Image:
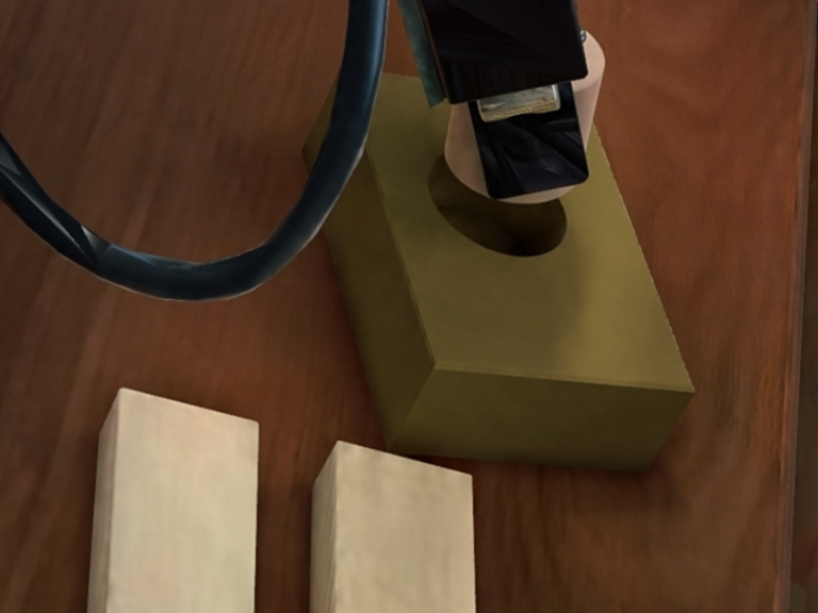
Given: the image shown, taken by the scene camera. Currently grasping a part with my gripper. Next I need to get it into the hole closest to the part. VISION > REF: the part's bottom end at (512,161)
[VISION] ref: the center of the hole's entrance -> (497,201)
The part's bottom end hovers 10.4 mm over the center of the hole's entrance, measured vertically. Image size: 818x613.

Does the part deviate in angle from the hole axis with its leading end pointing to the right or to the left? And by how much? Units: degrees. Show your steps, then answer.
Leading end at (512,161)
10 mm back along its center line: (519,123)
If it were straight, that would be at (530,126)
The difference has a component of 11.1 px to the left
At about 4.82 px/mm, that's 11.1 / 4.82 = 2.3 mm
Its tail end leans asin(2.3 / 10) = 13° that way, so its leading end points to the right
Answer: right, 13°
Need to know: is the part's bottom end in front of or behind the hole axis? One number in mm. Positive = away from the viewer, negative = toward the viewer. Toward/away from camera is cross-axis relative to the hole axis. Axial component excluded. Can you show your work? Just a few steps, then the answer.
Leading end at (512,161), hole at (497,201)
Gap along the axis ≈ 10.4 mm
Pushed straight in, it lands at (493,196)
Its miss has a component of 3.3 px away from the viewer
Scale that way ≈ 2.87 px/mm
Offset = 3.3 / 2.87 = 1.1 mm
Answer: +1.1
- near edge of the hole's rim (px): (475,243)
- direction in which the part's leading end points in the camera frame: [-0.13, 0.75, 0.65]
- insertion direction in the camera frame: [-0.36, 0.68, 0.64]
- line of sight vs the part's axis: 53°
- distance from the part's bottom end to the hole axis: 1.7 mm
